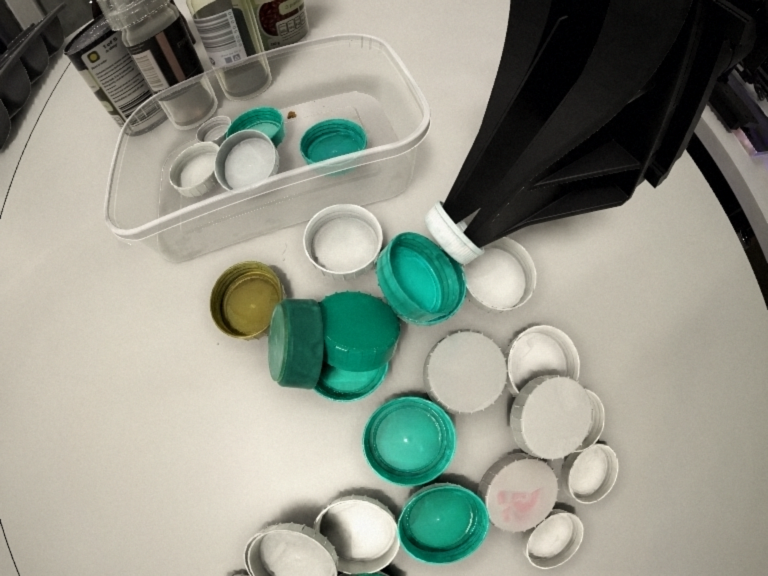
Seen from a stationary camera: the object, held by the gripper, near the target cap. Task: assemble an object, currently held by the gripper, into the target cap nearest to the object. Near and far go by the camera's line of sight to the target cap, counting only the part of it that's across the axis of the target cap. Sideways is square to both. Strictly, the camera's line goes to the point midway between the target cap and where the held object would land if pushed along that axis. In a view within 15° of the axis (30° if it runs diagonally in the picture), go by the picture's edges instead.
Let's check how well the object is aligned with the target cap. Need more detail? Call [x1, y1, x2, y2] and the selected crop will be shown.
[280, 180, 490, 390]
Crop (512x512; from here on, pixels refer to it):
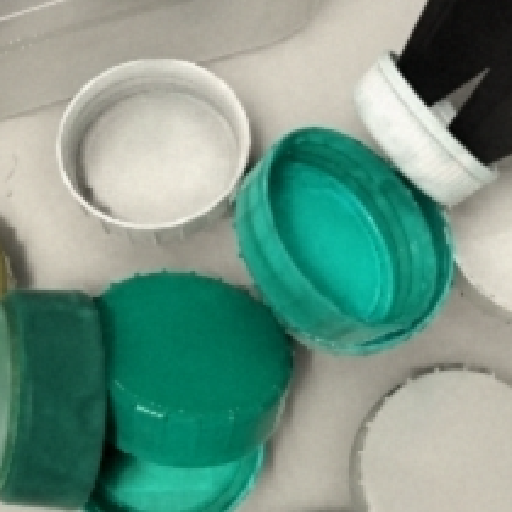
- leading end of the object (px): x=400, y=149
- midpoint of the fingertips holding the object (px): x=421, y=124
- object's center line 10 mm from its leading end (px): x=444, y=111
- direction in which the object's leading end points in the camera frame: [-0.68, 0.61, 0.41]
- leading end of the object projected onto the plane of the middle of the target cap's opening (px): x=338, y=194

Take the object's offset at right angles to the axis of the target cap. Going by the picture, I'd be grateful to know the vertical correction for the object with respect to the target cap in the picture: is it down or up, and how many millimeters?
Down, 6.2 mm

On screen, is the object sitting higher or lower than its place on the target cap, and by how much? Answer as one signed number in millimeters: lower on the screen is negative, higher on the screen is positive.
+6.2 mm

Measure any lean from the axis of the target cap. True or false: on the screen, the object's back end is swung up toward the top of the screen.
True

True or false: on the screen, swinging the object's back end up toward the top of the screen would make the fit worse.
True

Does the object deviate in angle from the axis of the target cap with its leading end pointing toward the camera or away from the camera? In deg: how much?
toward, 20 degrees
